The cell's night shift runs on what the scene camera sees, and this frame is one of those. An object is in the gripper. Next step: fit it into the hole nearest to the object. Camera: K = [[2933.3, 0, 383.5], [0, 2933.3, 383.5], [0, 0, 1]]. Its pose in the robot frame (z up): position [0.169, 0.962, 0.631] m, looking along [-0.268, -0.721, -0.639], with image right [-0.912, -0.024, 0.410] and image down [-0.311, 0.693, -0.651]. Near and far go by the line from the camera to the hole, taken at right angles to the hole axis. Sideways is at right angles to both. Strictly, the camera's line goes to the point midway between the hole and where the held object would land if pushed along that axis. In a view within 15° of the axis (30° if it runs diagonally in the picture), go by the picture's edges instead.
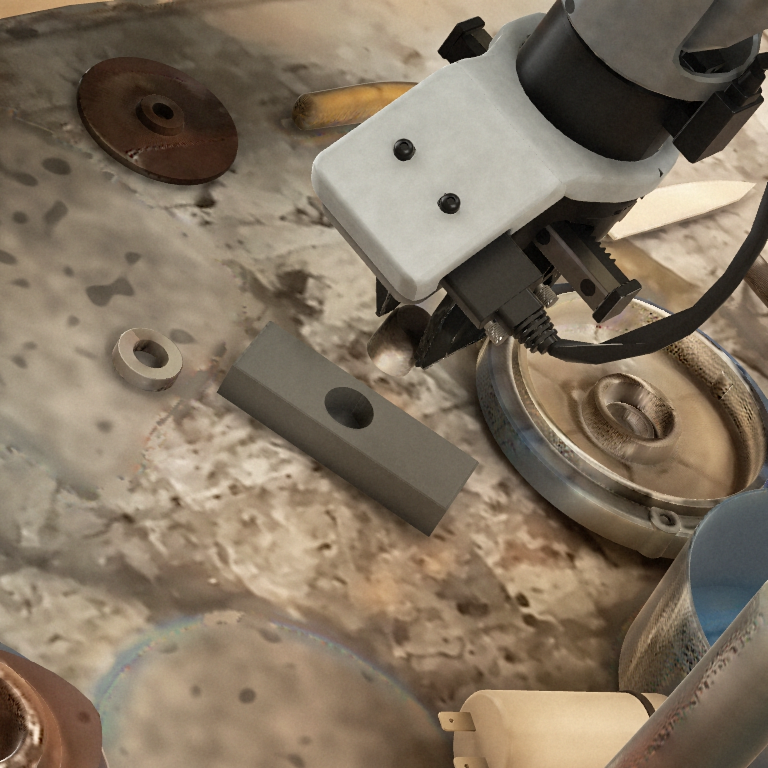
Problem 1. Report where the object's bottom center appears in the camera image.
(389, 355)
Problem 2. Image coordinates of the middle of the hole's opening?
(349, 407)
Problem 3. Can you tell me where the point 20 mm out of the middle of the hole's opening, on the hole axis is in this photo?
(374, 367)
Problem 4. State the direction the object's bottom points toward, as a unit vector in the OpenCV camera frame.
[-0.50, 0.60, 0.62]
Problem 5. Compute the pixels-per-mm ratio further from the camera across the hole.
2.0
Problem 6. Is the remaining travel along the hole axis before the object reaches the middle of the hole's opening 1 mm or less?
No
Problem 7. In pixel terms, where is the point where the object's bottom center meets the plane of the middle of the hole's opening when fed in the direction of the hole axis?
(345, 426)
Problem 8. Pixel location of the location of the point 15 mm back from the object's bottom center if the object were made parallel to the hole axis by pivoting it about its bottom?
(409, 323)
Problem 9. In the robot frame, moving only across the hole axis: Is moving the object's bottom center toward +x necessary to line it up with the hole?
No
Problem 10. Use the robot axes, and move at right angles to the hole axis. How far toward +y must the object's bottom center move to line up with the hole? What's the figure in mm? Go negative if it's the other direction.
-9.4
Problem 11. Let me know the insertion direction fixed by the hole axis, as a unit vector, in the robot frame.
[0.00, 0.00, -1.00]
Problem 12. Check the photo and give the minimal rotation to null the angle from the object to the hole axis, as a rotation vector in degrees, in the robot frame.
[1, 6, 0]
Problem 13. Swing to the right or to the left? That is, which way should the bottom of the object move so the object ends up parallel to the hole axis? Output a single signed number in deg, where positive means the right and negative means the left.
6
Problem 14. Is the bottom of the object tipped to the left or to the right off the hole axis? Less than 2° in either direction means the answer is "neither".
Left
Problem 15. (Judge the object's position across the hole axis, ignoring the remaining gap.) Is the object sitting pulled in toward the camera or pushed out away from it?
Pulled in toward the camera, 9.3 mm.
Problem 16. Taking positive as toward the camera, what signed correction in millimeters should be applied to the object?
-9.3 mm
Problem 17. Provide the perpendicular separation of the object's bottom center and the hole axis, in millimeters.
9.5 mm
